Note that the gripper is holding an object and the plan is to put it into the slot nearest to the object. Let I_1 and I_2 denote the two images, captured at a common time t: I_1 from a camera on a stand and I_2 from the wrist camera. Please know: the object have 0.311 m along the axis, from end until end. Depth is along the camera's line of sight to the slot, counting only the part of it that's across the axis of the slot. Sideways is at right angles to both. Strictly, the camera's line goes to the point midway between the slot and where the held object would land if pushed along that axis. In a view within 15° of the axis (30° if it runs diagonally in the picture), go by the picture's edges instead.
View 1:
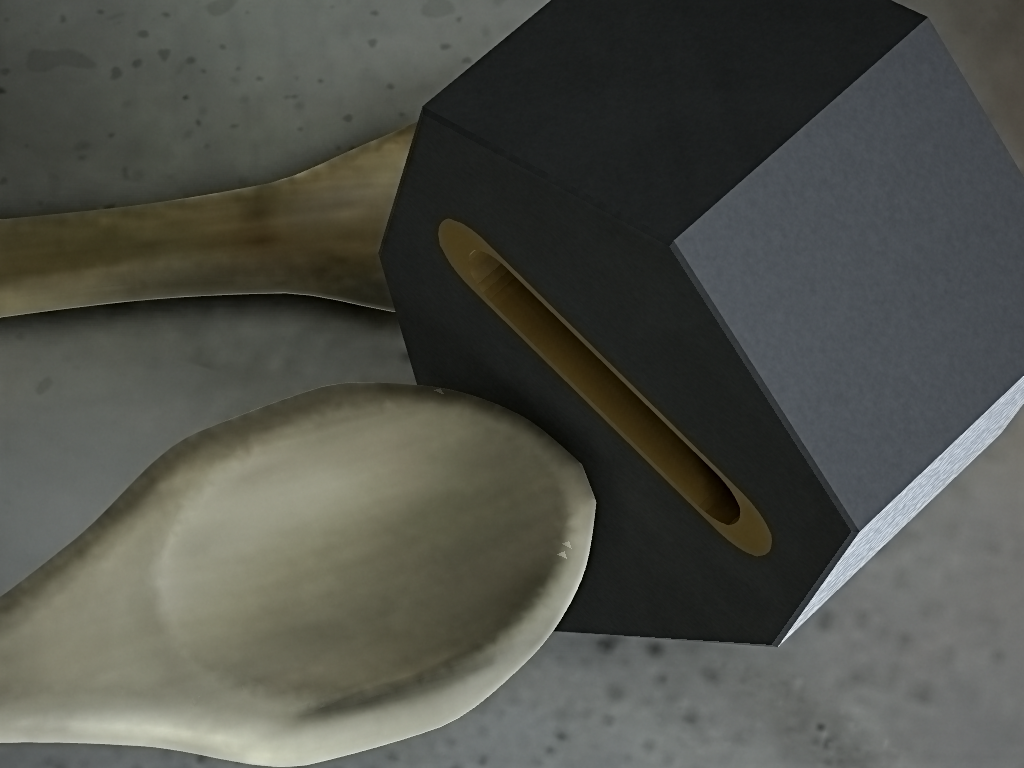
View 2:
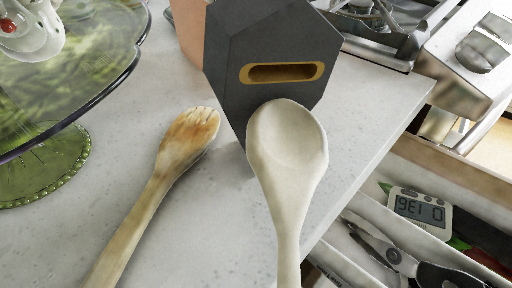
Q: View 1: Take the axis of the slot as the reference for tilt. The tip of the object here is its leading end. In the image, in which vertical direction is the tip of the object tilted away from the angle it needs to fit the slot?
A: Down

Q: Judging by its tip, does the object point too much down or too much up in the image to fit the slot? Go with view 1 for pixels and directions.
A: down

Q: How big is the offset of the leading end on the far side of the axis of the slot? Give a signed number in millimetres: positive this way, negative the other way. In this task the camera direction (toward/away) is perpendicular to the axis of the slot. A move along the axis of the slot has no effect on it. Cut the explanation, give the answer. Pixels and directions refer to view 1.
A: 21.0

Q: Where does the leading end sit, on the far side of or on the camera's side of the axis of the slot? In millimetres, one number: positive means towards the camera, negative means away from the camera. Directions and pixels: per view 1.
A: -21.0

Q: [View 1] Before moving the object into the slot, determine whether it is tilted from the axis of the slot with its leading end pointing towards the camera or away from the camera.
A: towards

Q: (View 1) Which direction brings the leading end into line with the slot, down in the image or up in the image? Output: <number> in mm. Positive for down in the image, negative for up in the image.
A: -9.4
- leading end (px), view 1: [589, 484]
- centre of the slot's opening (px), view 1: [602, 387]
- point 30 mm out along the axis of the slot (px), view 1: [457, 516]
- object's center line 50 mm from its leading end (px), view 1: [272, 589]
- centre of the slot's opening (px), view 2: [284, 72]
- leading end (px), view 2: [285, 101]
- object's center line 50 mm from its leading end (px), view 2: [287, 151]
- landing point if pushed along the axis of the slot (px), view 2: [284, 98]
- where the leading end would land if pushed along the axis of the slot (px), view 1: [603, 471]

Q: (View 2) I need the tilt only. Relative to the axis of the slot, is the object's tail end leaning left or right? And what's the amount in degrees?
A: left, 22°

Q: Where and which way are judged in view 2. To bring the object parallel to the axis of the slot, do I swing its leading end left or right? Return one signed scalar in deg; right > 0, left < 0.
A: -22
